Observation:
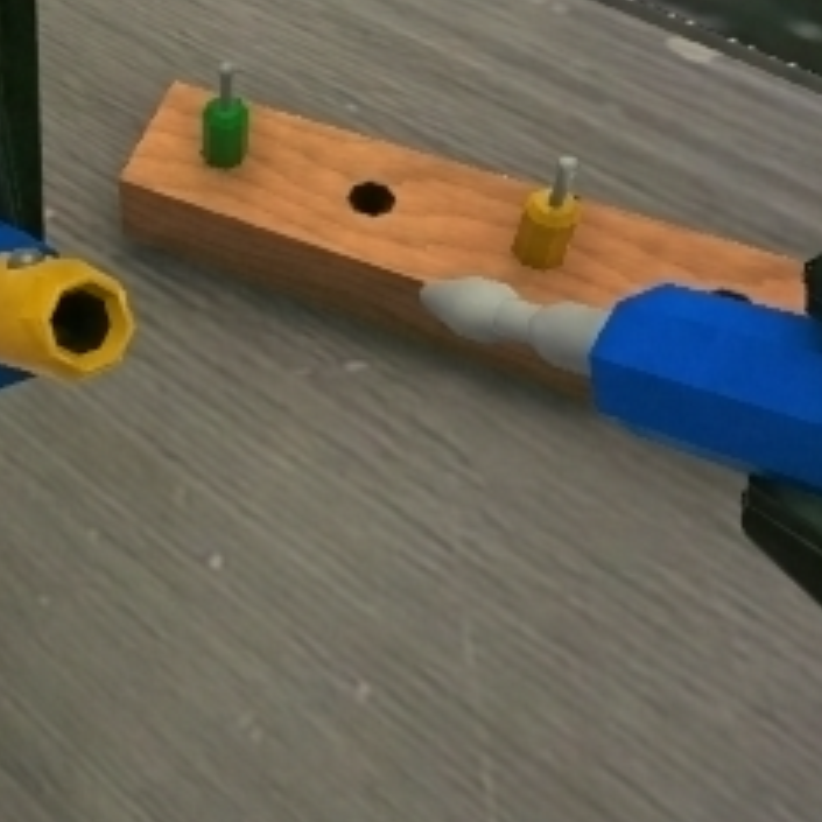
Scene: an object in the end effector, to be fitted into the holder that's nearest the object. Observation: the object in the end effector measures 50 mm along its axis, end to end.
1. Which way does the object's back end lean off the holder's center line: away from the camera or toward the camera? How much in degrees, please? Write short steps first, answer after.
Leading end at (426, 293)
20 mm back along its center line: (694, 372)
If it were straight, that would be at (690, 327)
The difference has a component of 13.4 px away from the camera
At about 13.81 px/mm, that's 13.4 / 13.81 = 1.0 mm
Its back end leans asin(1.0 / 20) = 3° that way, so its leading end points toward the camera
Answer: Away, 3°
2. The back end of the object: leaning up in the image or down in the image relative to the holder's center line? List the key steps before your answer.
Leading end at (426, 293)
20 mm back along its center line: (694, 372)
If it were straight, that would be at (690, 327)
The difference has a component of 43.8 px down in the image
At about 16.67 px/mm, that's 43.8 / 16.67 = 2.6 mm
Its back end leans asin(2.6 / 20) = 7° that way, so its leading end points up in the image
Answer: Down
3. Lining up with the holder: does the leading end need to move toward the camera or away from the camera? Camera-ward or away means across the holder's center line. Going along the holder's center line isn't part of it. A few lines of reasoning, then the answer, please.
Leading end at (426, 293), holder at (87, 323)
Gap along the axis ≈ 33.2 mm
Pushed straight in, it lands at (155, 259)
Its miss has a component of 58.0 px away from the camera
Scale that way ≈ 9.42 px/mm
Offset = 58.0 / 9.42 = 6.2 mm
Answer: Toward
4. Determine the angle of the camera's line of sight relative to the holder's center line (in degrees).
32°
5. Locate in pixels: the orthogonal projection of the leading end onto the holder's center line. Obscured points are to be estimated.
(341, 378)
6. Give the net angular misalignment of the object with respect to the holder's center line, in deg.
8°
